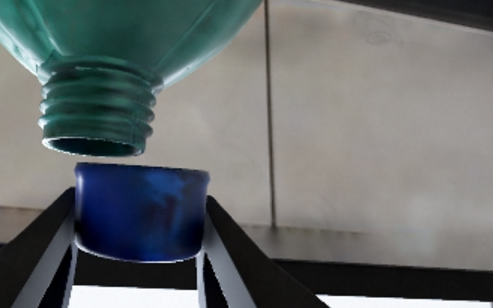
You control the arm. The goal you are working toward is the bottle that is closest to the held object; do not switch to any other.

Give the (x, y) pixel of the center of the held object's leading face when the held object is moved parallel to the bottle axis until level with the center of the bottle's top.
(143, 151)
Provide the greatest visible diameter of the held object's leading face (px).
136
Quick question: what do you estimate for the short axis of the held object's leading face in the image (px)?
3
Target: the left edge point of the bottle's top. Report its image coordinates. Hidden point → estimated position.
(42, 144)
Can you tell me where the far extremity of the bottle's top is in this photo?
(95, 157)
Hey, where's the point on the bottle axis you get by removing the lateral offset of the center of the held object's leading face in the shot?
(92, 163)
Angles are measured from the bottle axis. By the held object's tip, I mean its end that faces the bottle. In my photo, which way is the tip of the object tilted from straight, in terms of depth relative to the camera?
Toward the camera
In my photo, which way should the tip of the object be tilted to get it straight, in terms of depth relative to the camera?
Away from the camera
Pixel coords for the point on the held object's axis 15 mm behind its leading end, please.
(138, 226)
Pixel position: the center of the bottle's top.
(94, 148)
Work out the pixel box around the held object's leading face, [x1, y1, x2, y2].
[75, 162, 210, 171]
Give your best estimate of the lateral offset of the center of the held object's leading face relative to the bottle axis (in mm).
13.1
